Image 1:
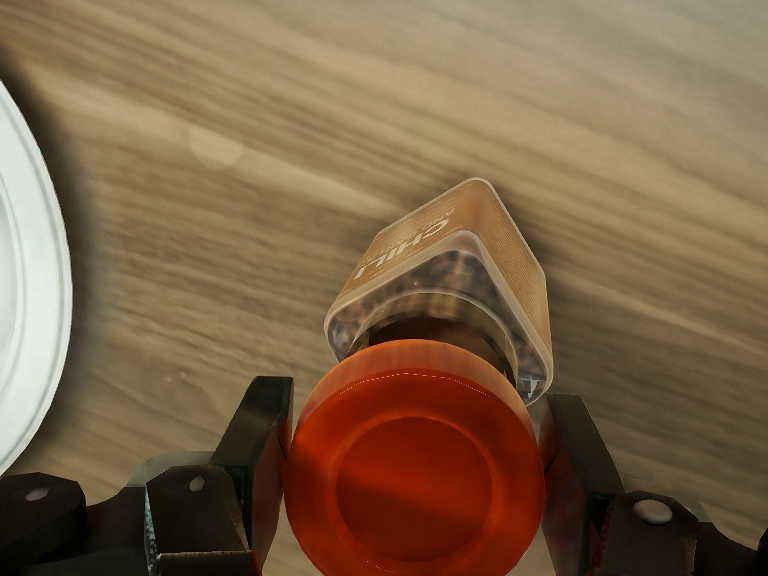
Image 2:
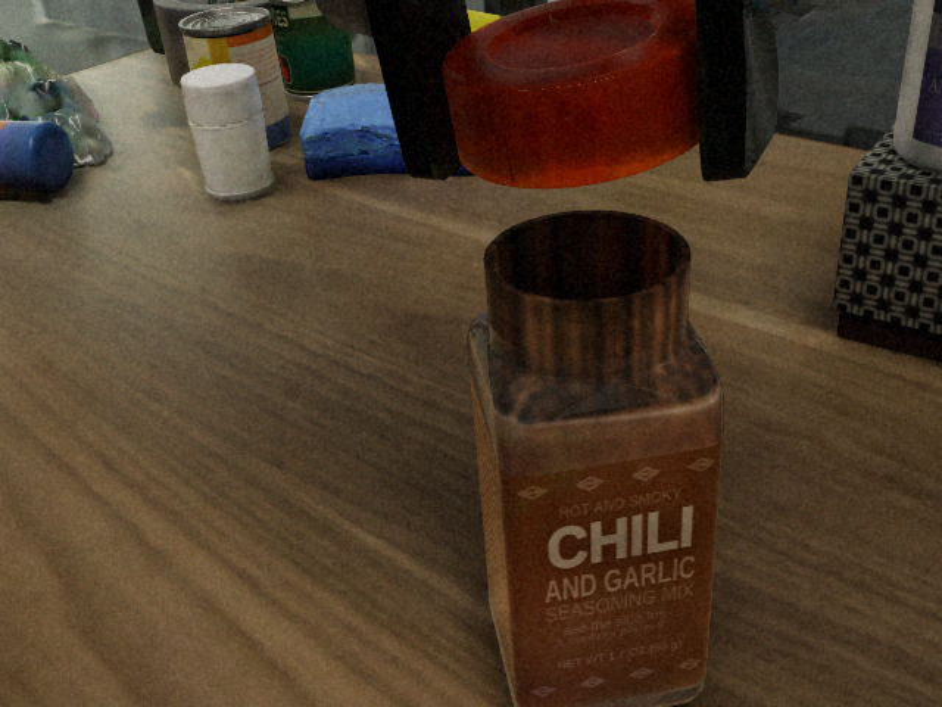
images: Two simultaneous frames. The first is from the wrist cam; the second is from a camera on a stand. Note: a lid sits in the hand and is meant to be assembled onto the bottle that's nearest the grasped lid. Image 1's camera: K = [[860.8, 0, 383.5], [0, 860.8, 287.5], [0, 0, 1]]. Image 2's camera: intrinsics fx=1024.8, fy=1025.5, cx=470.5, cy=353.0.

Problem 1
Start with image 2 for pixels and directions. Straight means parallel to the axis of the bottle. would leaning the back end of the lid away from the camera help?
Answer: yes
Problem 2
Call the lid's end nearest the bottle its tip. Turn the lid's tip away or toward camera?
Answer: toward
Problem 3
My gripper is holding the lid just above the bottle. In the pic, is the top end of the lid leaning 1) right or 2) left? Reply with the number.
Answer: 2
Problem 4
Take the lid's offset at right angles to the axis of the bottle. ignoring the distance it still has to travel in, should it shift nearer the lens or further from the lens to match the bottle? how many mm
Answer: nearer the lens, 1.7 mm
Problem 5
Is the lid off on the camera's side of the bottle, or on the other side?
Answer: the other side
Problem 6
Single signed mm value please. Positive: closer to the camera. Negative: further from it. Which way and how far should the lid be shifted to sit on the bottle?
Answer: 1.7
